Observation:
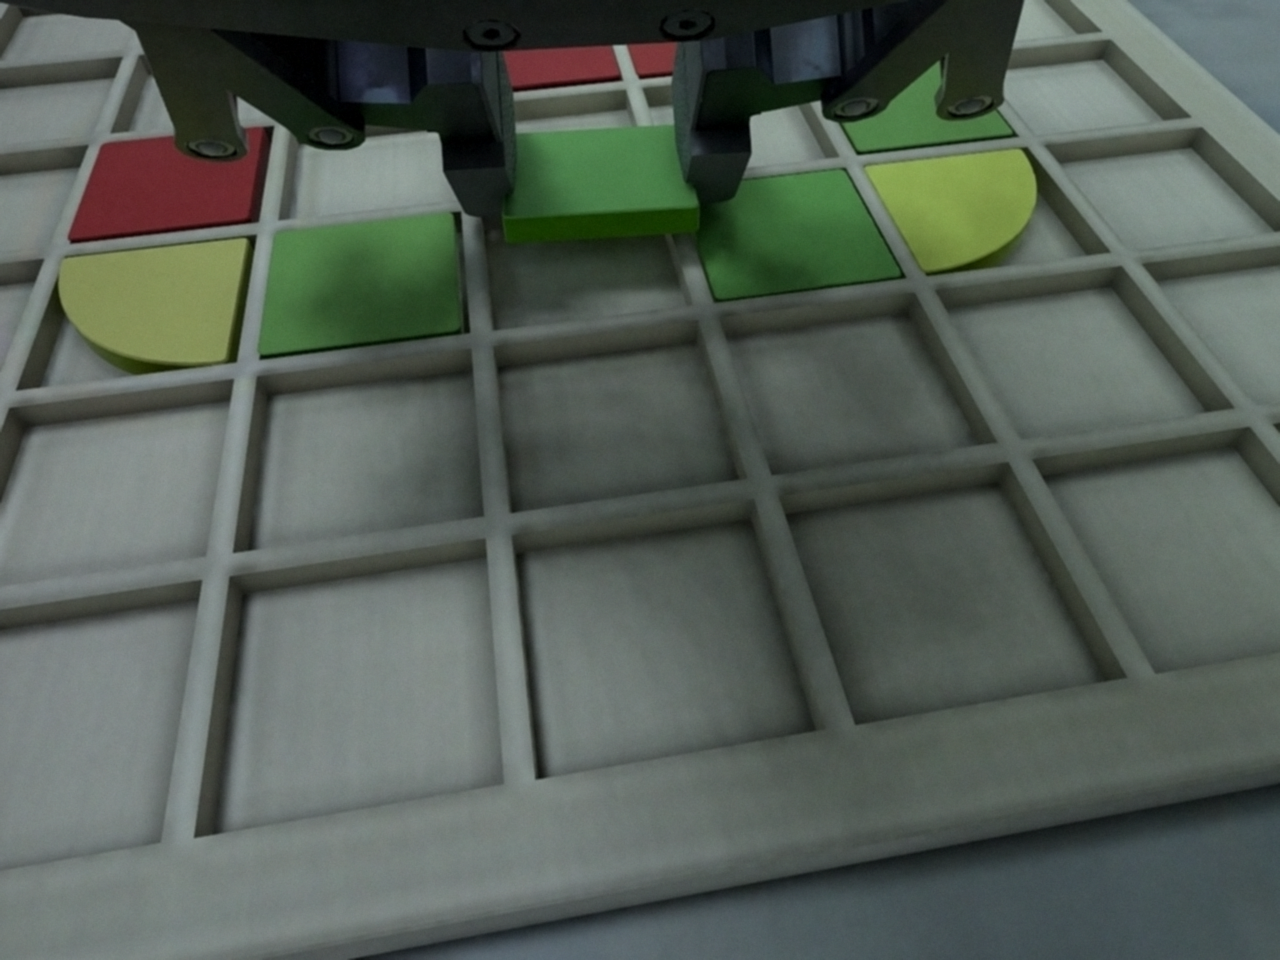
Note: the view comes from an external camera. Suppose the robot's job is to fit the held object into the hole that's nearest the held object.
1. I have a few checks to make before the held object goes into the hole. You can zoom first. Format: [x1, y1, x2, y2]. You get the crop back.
[350, 0, 810, 460]
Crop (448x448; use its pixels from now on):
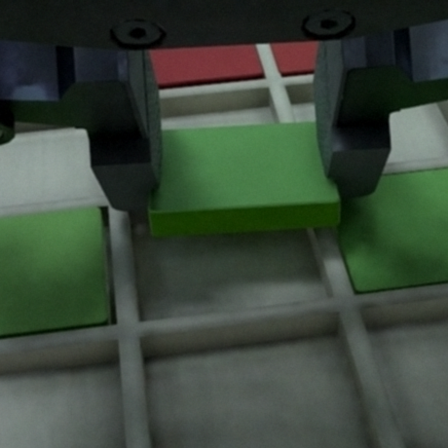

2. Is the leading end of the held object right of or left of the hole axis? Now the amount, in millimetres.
Right, 3.3 mm

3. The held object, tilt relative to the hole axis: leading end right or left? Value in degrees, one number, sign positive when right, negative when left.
0

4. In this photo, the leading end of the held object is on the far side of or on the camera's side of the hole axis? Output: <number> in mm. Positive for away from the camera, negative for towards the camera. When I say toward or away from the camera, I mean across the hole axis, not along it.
9.3

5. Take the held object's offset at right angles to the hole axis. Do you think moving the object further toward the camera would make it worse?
No

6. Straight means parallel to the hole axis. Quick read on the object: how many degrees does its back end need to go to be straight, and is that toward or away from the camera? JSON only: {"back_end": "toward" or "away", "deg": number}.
{"back_end": "toward", "deg": 7}

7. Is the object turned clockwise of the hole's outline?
Yes.

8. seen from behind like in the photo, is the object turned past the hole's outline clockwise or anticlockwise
clockwise

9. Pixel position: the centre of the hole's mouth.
(224, 248)

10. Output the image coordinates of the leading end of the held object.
(242, 187)

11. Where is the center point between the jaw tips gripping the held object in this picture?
(239, 135)

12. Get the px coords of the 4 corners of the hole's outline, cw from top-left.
(125, 203), (299, 183), (335, 297), (136, 323)

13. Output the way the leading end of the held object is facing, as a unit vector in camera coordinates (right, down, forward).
[0.03, 0.71, 0.70]

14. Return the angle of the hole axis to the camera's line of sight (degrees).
52°

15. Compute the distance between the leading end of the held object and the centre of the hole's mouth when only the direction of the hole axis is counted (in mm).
3.5 mm

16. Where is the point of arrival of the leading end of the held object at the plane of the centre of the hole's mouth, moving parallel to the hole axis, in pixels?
(244, 207)

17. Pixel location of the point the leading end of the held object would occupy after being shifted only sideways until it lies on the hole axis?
(222, 227)
